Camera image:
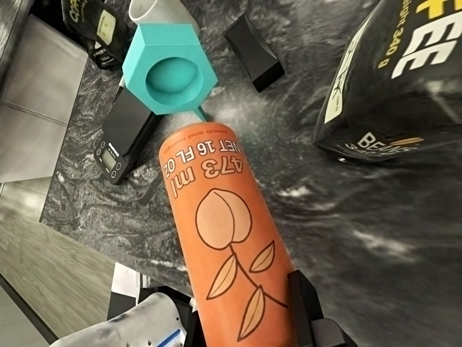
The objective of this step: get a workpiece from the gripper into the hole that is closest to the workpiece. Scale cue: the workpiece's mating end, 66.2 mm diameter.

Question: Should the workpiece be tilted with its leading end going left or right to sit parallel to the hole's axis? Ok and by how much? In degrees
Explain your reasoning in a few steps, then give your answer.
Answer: Leading end at (196, 141)
50 mm back along its center line: (214, 193)
If it were straight, that would be at (213, 193)
The difference has a component of 0.2 px right
At about 1.31 px/mm, that's 0.2 / 1.31 = 0.2 mm
Its rear end leans asin(0.2 / 50) = 0° that way
=> 0°

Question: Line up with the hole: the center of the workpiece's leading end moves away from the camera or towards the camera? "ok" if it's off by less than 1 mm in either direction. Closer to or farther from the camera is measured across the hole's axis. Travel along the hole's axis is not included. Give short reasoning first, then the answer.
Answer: Leading end at (196, 141), hole at (175, 84)
Gap along the axis ≈ 104.2 mm
Pushed straight in, it lands at (169, 63)
Its miss has a component of 21.5 px towards the camera
Scale that way ≈ 0.8 px/mm
Offset = 21.5 / 0.8 = 26.9 mm
=> Away

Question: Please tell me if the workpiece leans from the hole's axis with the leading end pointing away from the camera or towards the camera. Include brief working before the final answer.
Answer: If it were straight, the workpiece would be seen about 55° from end-on
It's seen about 57° from end-on
Its rear end leans 57 - 55 = 2° away from the camera, so its leading end points towards the camera
=> Towards
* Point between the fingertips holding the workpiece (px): (250, 293)
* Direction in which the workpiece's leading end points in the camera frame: [-0.34, -0.86, 0.37]
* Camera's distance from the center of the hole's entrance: 27.4 cm
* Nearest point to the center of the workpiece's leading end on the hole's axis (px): (200, 156)
